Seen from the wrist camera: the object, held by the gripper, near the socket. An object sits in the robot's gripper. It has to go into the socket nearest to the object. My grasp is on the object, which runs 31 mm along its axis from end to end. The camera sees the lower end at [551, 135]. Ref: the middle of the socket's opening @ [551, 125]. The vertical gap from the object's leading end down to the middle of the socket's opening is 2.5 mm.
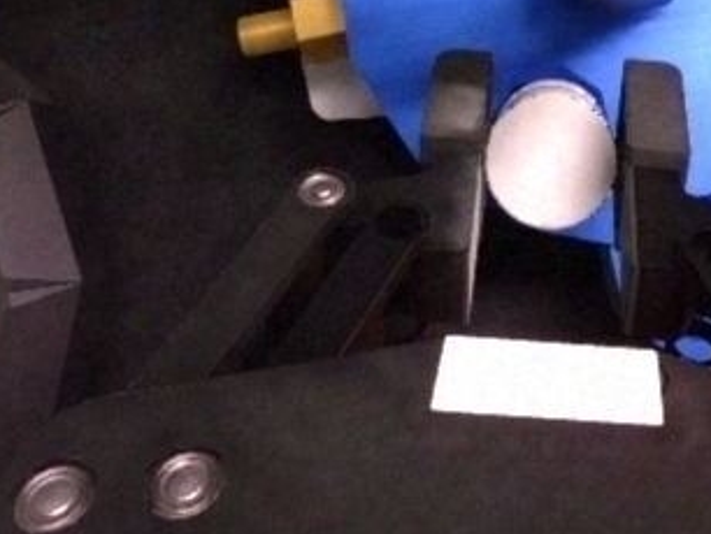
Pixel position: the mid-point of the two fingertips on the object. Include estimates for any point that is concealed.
[554, 109]
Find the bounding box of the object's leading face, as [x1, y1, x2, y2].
[495, 79, 606, 191]
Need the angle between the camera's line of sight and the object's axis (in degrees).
6 deg
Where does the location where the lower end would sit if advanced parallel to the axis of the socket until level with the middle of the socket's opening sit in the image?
[550, 136]
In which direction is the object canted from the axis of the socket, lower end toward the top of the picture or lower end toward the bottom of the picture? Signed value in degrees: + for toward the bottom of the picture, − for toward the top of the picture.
-10
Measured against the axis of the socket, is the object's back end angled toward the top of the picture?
no
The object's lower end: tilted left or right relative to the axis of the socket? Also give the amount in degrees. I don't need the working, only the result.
right, 3 deg
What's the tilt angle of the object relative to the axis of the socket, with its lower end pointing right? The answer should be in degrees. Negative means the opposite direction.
3
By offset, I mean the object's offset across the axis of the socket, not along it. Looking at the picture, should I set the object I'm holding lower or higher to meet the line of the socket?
higher
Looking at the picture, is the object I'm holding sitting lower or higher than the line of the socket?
lower
